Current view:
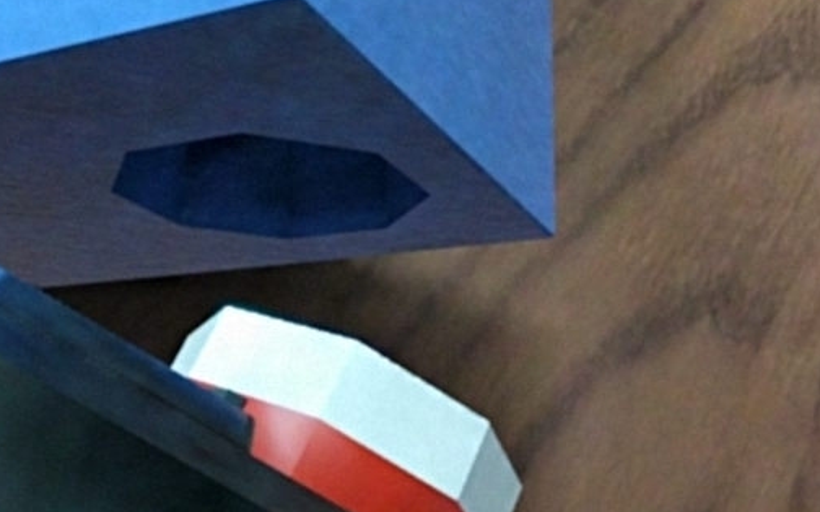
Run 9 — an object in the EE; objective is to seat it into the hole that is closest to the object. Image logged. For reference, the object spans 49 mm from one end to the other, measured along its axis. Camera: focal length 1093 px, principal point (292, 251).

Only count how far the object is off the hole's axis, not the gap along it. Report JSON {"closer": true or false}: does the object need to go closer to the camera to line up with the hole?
{"closer": false}

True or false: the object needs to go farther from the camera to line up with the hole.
True

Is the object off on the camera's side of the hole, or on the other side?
the camera's side

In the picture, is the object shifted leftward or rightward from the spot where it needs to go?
It's shifted rightward.

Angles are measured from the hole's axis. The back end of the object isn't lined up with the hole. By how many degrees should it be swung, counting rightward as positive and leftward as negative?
+23.0°

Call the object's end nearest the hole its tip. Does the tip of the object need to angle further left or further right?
Further left

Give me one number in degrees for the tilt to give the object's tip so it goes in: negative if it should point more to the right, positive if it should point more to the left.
+23.0°

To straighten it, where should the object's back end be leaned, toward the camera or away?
It should be leaned away from the camera.
